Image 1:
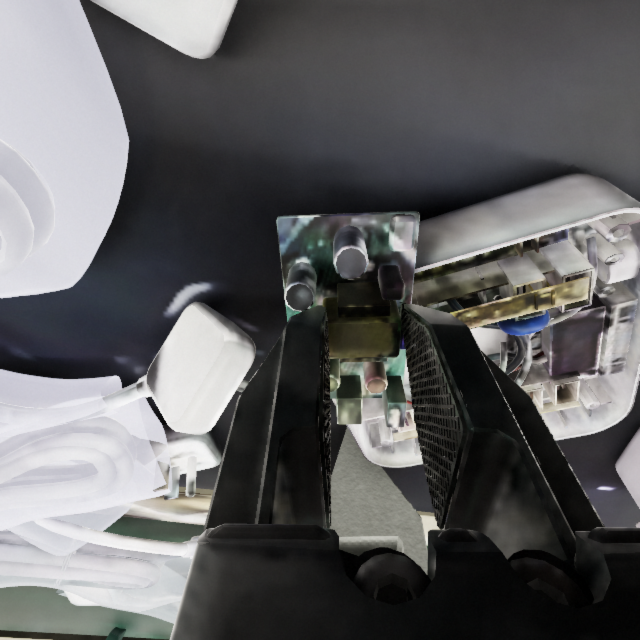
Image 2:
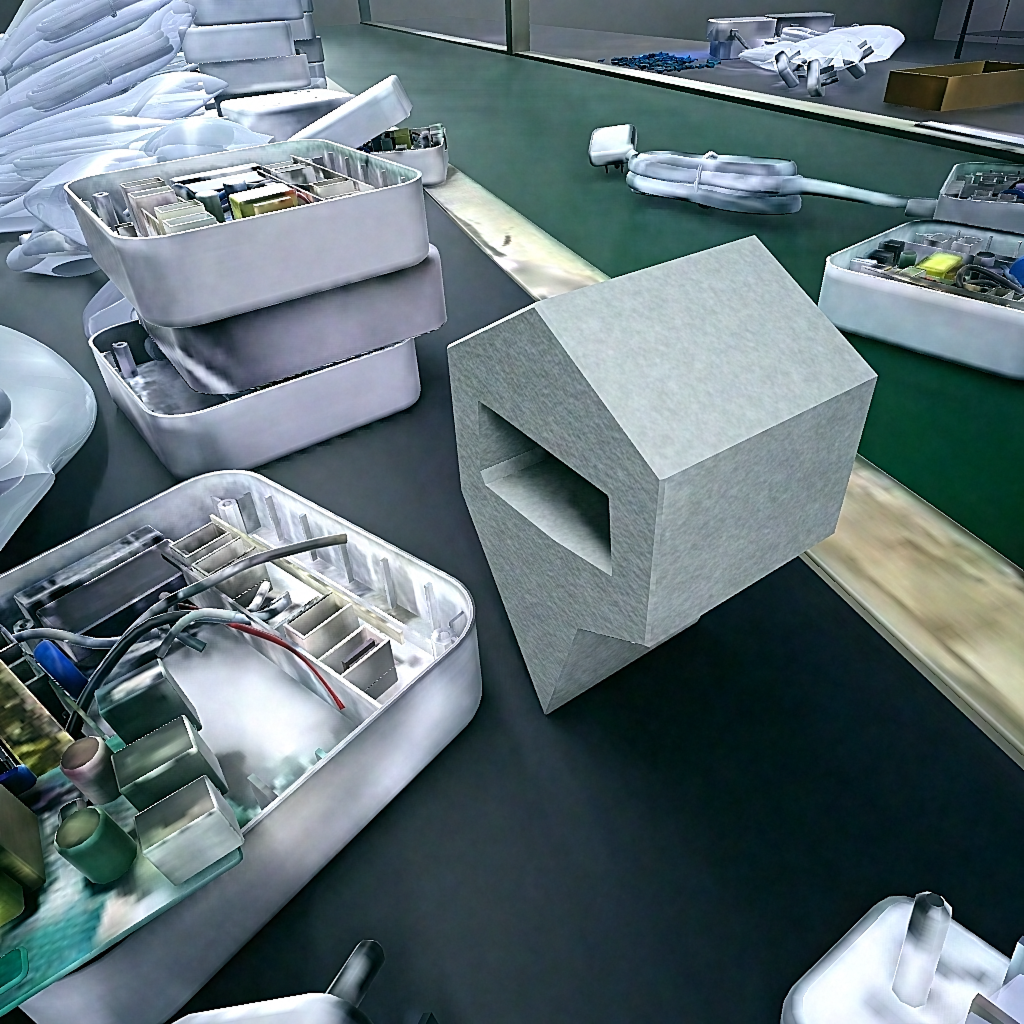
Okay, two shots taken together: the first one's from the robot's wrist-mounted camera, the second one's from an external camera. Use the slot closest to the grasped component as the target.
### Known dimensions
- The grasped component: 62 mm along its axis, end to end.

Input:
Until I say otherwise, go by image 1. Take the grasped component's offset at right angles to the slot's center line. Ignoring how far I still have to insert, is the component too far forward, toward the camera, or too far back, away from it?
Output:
It's too far back.

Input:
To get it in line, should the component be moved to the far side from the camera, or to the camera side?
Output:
To the camera side, 22.4 mm.

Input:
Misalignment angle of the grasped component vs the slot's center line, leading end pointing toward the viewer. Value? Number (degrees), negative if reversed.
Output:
+7

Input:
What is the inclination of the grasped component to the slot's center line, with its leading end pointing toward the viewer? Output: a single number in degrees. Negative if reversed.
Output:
+7

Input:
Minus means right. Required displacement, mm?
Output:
1.5 mm

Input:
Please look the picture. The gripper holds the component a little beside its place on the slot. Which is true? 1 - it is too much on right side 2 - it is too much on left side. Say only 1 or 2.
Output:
1

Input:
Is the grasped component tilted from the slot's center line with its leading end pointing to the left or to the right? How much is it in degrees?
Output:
2° left

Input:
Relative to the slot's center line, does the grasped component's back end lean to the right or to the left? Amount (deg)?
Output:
2° right

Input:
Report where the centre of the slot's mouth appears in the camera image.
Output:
[354, 562]

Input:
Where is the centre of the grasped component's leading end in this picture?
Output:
[349, 411]

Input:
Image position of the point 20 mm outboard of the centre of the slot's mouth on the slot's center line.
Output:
[352, 542]

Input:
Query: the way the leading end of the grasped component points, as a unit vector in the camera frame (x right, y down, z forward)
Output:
[0.04, 0.84, 0.55]

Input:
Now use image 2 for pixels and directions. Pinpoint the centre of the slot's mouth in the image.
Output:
[538, 486]

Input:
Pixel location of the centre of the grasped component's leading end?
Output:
[205, 749]

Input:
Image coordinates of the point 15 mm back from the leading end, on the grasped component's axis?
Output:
[107, 805]

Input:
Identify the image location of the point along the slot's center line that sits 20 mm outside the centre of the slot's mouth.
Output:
[439, 530]

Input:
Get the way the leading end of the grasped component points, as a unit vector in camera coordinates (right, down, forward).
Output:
[0.83, -0.45, 0.34]

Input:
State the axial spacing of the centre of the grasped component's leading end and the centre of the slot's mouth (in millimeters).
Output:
63.9

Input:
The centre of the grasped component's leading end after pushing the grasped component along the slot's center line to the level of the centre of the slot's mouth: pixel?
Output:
[537, 579]

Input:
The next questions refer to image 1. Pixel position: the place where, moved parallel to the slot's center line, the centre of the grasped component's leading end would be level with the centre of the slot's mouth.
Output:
[354, 503]

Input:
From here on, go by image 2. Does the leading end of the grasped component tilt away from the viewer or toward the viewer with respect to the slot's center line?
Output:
toward
